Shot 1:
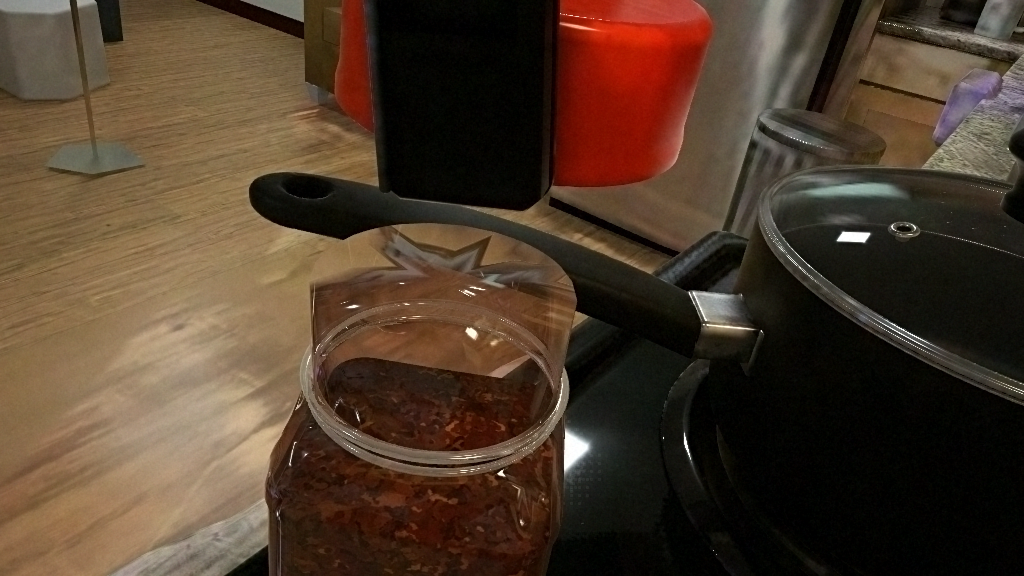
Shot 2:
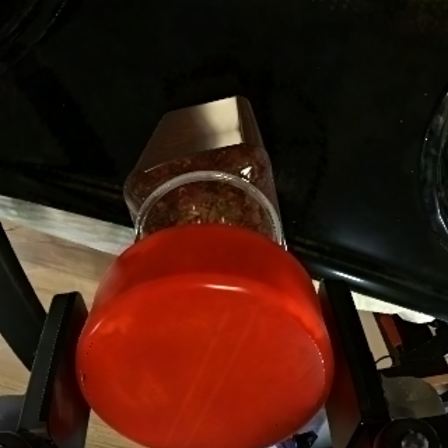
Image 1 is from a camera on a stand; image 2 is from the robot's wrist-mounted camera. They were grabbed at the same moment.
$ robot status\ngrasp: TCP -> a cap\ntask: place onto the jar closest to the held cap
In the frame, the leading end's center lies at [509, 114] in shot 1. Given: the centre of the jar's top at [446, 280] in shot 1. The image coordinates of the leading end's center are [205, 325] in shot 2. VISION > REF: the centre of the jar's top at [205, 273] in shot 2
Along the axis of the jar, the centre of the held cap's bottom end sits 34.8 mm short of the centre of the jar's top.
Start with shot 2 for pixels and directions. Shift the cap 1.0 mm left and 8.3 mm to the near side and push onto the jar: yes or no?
No. That move goes the wrong way. Tilt the cap's back end 2 degrees to the far side, pivoting on its leading end. Shift the cap 1.0 mm left and 8.3 mm to the far side. Then guide it straight on.
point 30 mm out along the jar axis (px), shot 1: [463, 128]
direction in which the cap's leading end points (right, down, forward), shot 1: [-0.17, 0.84, 0.51]
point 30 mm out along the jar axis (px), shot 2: [201, 336]
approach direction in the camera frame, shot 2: [0.03, -0.60, 0.80]
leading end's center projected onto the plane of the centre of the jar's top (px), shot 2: [209, 252]
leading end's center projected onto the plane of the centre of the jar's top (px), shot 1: [484, 295]

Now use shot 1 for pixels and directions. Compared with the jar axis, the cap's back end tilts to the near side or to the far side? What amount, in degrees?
near side, 1 degree
